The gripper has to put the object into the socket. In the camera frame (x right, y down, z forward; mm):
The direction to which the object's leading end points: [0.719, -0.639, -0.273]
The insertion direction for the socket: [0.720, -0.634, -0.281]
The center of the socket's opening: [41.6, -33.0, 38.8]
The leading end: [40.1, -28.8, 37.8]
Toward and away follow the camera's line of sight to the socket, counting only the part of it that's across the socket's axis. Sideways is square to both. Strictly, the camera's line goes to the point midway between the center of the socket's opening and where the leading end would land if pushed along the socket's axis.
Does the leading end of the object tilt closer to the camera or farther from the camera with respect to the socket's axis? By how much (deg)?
0 deg

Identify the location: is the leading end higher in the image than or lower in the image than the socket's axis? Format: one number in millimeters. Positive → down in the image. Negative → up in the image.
+2

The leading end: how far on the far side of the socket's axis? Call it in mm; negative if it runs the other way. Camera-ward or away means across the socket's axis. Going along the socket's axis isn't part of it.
-2
